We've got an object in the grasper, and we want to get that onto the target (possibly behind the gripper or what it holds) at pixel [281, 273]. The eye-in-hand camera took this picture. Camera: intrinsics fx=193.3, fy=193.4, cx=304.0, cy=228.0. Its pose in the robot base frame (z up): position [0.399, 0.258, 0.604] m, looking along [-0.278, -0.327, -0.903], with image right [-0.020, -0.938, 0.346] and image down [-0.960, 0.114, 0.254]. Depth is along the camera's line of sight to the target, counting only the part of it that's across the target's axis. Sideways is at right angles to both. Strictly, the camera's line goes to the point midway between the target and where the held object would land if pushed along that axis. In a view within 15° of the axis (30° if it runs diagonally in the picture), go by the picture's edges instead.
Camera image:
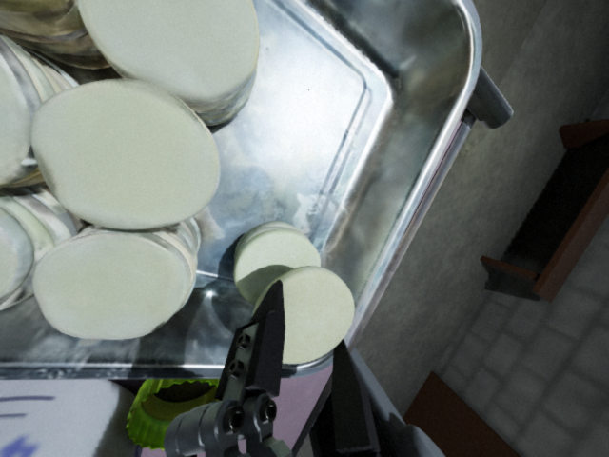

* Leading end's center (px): (305, 312)
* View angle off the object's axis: 43 degrees
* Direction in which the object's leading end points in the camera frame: [-0.34, -0.26, 0.90]
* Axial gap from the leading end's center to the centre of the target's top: 35 mm
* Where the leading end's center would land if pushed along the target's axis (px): (291, 286)
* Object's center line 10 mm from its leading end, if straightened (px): (310, 321)
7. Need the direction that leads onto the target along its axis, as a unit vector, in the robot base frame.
[0.00, 0.00, -1.00]
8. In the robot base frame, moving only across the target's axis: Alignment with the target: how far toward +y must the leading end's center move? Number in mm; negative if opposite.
8
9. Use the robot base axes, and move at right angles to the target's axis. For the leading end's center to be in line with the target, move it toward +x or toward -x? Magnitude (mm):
15 mm +x
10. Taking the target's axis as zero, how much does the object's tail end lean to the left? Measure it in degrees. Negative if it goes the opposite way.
1
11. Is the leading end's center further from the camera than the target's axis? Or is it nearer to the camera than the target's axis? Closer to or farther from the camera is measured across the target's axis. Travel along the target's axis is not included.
Further
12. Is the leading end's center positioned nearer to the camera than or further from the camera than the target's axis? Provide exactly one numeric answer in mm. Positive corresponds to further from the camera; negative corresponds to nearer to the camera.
17
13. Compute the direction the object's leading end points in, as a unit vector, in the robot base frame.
[0.00, -0.01, -1.00]
